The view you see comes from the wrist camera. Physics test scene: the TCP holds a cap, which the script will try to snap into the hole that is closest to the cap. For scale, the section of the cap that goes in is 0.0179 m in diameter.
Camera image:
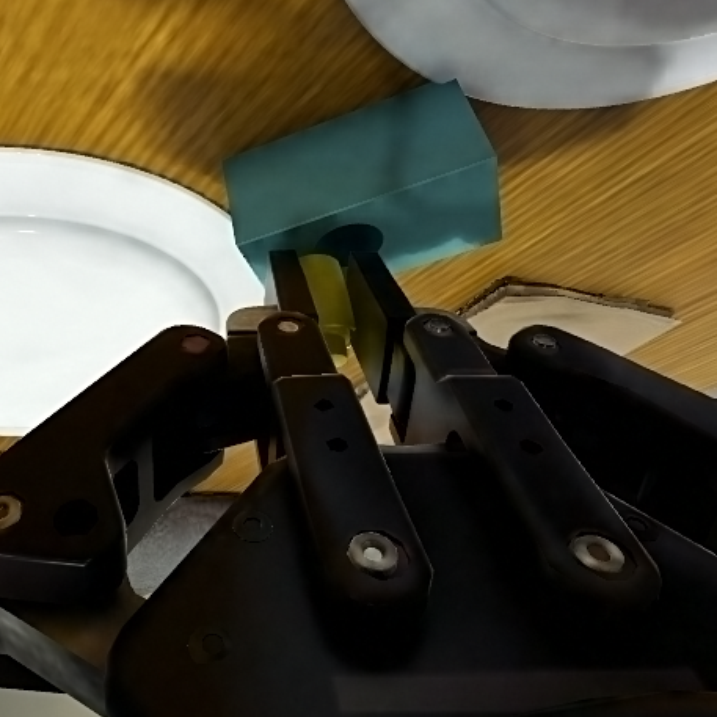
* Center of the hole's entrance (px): (348, 246)
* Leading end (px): (310, 269)
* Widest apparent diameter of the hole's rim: 71 px
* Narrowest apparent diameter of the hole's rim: 40 px
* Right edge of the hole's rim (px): (383, 237)
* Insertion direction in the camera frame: [-0.11, -0.80, 0.59]
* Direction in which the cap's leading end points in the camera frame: [-0.08, -0.84, 0.53]
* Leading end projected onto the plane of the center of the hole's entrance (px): (308, 260)
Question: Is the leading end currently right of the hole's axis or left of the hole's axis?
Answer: Left
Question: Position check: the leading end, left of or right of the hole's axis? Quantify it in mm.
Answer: Left, 11.2 mm
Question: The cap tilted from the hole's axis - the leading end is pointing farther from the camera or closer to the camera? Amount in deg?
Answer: Closer, 4 degrees
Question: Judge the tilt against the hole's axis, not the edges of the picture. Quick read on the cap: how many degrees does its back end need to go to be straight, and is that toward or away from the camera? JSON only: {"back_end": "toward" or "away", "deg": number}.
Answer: {"back_end": "toward", "deg": 4}
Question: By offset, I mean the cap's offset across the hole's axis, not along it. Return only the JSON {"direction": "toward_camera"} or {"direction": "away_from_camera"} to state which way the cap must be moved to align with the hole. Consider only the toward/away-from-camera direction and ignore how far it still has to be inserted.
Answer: {"direction": "toward_camera"}
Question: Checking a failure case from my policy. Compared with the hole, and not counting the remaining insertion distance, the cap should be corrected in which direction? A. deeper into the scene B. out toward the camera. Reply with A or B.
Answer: B
